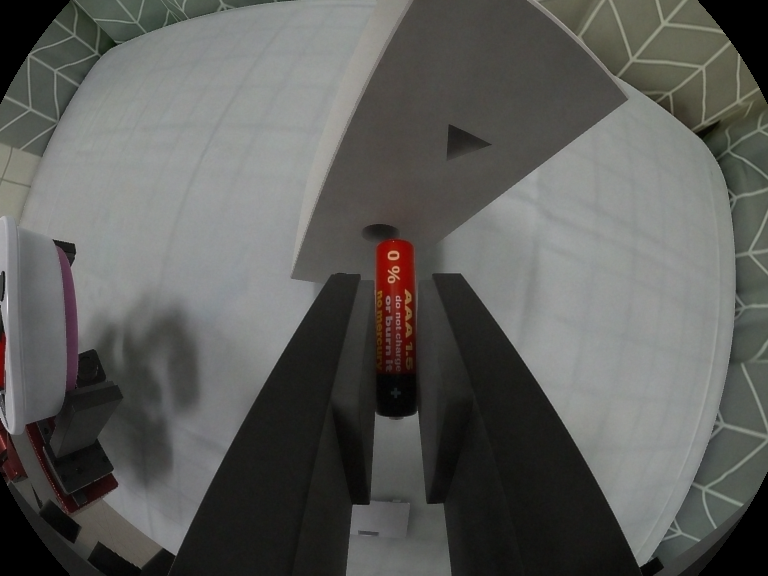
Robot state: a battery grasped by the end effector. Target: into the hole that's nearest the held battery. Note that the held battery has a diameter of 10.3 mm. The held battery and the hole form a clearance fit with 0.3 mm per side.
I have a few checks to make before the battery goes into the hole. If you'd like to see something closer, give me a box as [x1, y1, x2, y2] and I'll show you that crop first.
[310, 200, 530, 420]
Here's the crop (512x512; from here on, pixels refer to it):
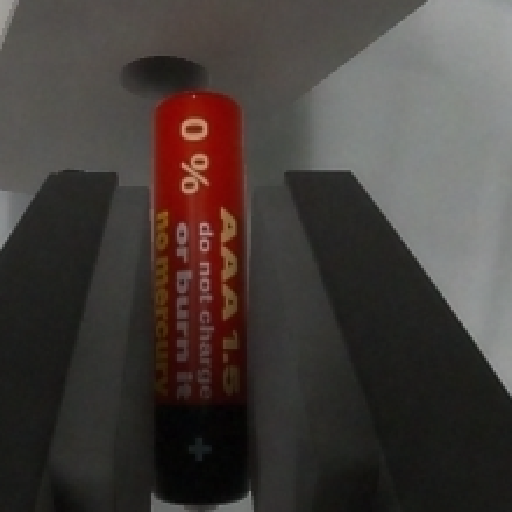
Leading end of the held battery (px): [198, 105]
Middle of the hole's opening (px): [164, 79]
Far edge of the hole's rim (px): [165, 100]
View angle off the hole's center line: 61°
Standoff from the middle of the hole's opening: 3.3 mm
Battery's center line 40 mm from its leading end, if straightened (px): [191, 468]
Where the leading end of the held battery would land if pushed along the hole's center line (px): [198, 80]
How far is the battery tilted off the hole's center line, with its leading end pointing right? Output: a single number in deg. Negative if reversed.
-1
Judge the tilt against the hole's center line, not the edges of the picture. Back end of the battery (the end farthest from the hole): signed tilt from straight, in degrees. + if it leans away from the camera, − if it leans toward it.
2°
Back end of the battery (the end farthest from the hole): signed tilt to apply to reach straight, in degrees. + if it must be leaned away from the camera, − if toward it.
-2°
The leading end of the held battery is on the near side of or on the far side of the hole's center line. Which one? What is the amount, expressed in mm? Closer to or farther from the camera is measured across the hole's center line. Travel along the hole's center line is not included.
Near side, 0.1 mm
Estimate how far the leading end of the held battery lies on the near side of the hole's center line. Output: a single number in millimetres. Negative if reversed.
+0.1
